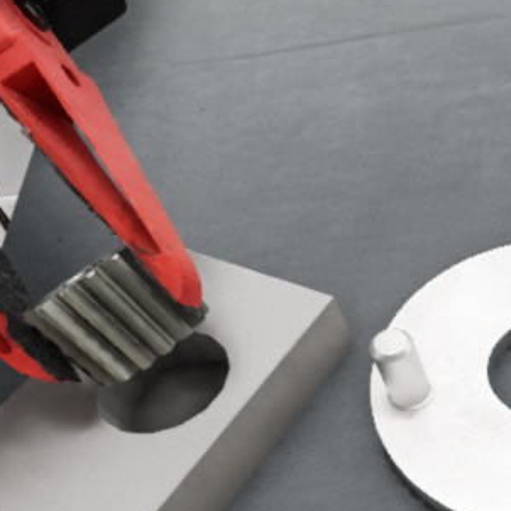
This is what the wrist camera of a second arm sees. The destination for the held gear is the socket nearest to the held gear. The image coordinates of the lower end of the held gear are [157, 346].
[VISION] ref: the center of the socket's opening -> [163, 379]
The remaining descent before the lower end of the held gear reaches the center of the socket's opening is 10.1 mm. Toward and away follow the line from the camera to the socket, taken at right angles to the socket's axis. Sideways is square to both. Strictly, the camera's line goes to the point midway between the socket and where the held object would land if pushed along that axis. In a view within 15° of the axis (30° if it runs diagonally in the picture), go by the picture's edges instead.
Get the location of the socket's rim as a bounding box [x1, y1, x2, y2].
[96, 331, 229, 433]
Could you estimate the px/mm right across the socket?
3.1
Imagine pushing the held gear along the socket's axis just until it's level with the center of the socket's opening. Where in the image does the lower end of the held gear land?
[176, 367]
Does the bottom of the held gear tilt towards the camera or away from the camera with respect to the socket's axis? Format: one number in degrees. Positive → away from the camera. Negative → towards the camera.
-27
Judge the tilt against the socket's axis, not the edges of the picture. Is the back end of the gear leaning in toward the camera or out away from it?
away
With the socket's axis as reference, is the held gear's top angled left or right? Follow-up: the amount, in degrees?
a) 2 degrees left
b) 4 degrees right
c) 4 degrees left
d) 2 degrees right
c
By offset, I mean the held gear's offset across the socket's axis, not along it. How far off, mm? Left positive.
-6.0 mm
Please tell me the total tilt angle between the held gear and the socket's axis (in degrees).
27
